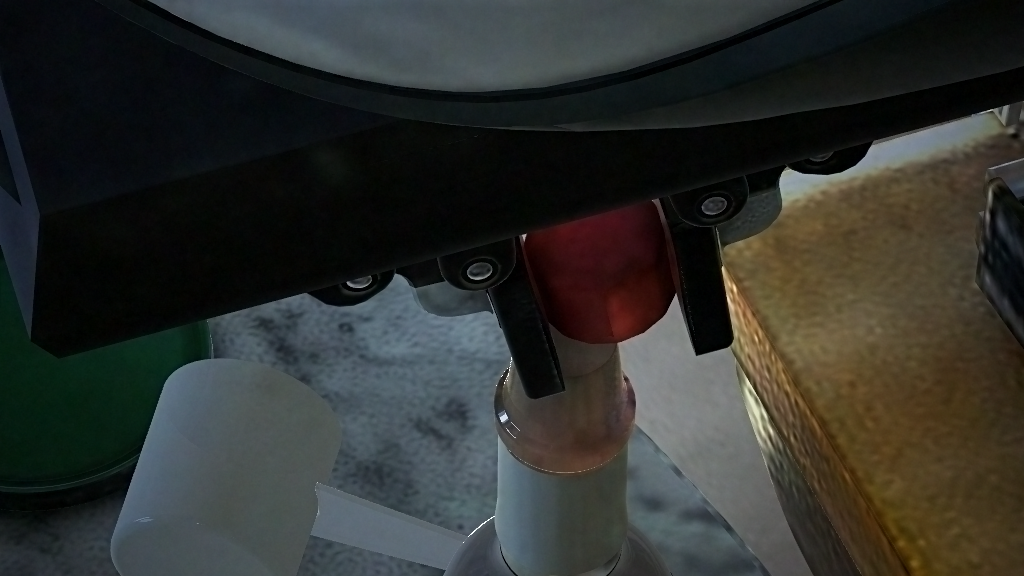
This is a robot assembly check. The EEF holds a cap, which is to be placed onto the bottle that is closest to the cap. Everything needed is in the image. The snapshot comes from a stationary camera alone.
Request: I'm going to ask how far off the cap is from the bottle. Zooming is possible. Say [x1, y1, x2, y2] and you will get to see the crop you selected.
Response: [440, 140, 750, 450]
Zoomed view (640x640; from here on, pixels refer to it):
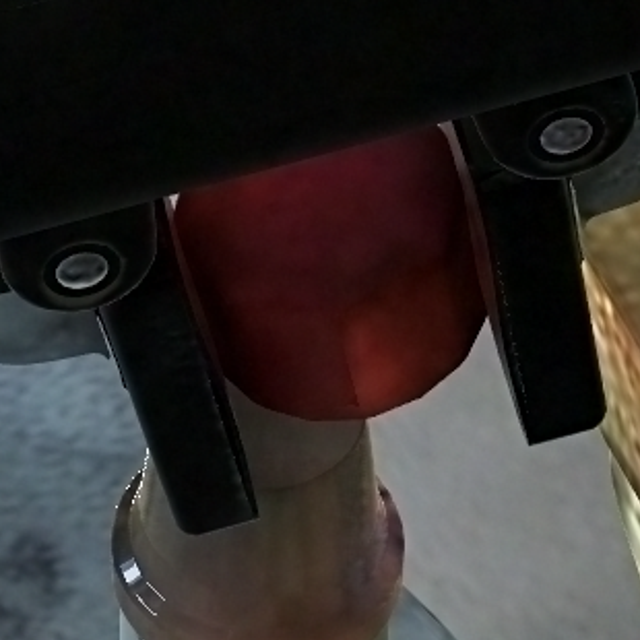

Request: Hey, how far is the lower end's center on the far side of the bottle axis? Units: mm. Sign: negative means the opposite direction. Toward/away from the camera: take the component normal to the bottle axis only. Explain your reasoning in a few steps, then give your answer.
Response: Lower end at [345, 300], bottle at [261, 407]
Gap along the axis ≈ 18.0 mm
Pushed straight on, it lands at [338, 438]
Its miss has a component of 26.7 px closer to the camera
Scale that way ≈ 9.01 px/mm
Offset = 26.7 / 9.01 = 3.0 mm
So: -3.0

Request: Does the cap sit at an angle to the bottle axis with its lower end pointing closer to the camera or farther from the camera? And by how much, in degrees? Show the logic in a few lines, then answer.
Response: Lower end at [345, 300]
10 mm back along its center line: [327, 228]
If it were straight, that would be at [350, 220]
The difference has a component of 6.8 px closer to the camera
At about 9.17 px/mm, that's 6.8 / 9.17 = 0.7 mm
Its upper end leans asin(0.7 / 10) = 4° that way, so its lower end points farther from the camera
So: 4° farther

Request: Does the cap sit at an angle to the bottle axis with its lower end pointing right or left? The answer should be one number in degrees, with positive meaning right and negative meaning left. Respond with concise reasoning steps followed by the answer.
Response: Lower end at [345, 300]
10 mm back along its center line: [327, 228]
If it were straight, that would be at [350, 220]
The difference has a component of 22.8 px left
At about 12.28 px/mm, that's 22.8 / 12.28 = 1.9 mm
Its upper end leans asin(1.9 / 10) = 11° that way, so its lower end points right
So: 11
